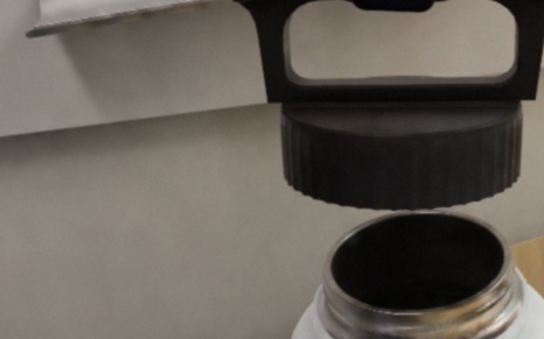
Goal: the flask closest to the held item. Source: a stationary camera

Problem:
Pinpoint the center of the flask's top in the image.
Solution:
[416, 257]
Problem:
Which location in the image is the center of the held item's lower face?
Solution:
[401, 171]
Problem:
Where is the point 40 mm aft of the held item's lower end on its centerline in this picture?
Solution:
[400, 32]
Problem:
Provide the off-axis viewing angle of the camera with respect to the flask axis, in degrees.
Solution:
56°
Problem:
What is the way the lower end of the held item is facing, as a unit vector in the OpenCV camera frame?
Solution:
[0.02, 0.92, 0.39]
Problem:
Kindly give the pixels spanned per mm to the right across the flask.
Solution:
3.3
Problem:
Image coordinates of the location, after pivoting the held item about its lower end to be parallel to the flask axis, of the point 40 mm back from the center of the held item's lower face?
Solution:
[390, 40]
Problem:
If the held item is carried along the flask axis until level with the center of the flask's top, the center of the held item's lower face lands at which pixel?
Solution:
[408, 256]
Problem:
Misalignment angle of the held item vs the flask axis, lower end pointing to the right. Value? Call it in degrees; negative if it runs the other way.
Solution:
-4
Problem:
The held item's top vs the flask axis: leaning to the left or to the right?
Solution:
right
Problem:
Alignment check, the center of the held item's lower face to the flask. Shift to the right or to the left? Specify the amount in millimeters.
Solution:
right, 2.2 mm
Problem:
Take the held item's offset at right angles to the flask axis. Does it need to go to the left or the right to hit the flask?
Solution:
right
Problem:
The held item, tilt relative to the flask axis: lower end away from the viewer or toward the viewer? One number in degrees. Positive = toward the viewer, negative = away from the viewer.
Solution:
11
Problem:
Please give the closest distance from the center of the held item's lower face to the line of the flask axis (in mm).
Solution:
2.4 mm
